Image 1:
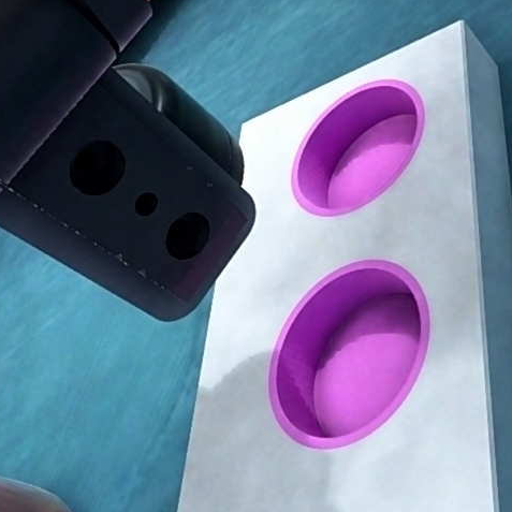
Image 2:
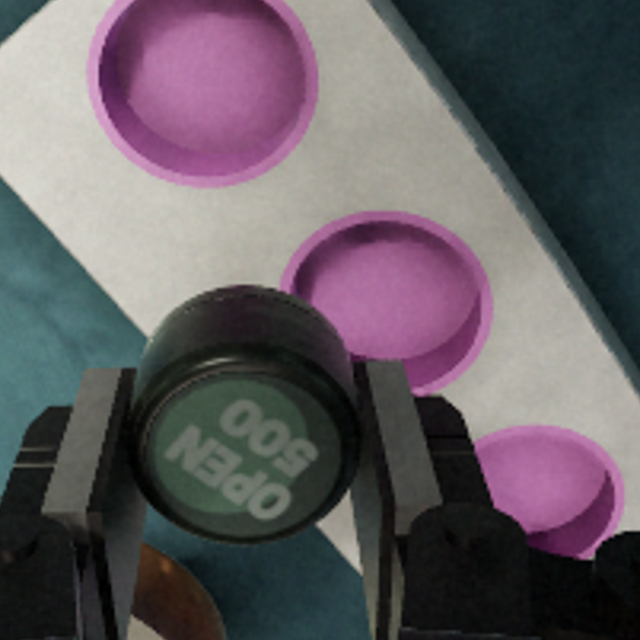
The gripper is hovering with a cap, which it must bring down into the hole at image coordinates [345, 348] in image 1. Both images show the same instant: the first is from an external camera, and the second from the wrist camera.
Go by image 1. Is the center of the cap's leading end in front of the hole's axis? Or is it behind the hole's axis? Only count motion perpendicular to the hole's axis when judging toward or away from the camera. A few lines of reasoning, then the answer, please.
Image 1: leading end at [171, 198], hole at [345, 348]
Image 2: leading end at [245, 382], hole at [384, 310]
Let g be the gap along the axis, d the offset away from image 1's camera, and s the offset downward in image 1
s ≈ -6.0 mm
In image 1 it looks 38.1 mm out along the axis: 0.7 g + 0.72 d + 0.02 s = 38.1
In image 2 it looks -18.6 mm across the axis (right is positive): -1.0 d - 0.03 s = -18.6
Solving: g = 35.3 mm, d = 18.8 mm
So: behind

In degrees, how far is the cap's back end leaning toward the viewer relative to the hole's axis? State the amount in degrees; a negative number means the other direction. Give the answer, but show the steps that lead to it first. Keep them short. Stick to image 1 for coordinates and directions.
If it were straight, the cap would be seen about 61° from end-on
It's seen about 54° from end-on
Its back end leans 61 - 54 = 7° toward the viewer, so its leading end points away from the viewer
So: 7

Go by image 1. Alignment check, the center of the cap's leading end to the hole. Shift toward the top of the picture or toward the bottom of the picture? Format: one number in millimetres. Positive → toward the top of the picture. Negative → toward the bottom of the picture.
-6.0
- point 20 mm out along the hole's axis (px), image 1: [272, 305]
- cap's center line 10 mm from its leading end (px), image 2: [244, 419]
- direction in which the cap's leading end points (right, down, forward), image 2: [-0.01, -0.58, 0.82]
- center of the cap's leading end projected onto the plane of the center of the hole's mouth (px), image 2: [274, 269]
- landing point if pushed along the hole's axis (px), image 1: [306, 286]
